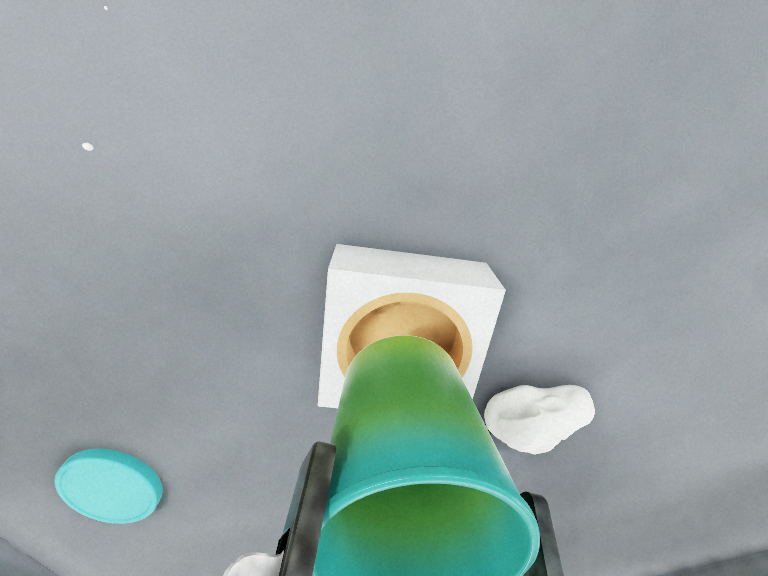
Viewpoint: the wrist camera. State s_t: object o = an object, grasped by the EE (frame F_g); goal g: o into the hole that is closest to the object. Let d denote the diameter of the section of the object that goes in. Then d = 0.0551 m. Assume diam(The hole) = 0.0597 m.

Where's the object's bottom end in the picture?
[401, 380]

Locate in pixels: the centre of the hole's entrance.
[404, 353]

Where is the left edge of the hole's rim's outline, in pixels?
[346, 358]

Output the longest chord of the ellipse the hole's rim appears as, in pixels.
117

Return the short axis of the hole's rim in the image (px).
97

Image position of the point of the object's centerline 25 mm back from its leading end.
[405, 420]

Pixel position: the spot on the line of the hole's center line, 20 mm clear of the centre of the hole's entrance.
[407, 378]

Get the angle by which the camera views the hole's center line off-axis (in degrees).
35

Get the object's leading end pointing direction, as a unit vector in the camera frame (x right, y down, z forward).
[-0.03, -0.43, 0.90]

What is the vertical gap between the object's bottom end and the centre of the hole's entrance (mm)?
18.9

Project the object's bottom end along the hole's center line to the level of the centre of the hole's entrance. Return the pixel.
[399, 356]

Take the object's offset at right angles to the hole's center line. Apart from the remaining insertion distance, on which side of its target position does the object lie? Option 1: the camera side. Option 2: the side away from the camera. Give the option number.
2

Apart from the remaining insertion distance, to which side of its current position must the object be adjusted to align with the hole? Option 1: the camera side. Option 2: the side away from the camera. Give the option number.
1

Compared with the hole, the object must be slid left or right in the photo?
Right

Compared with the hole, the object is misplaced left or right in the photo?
Left

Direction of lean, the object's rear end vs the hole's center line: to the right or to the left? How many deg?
1° right
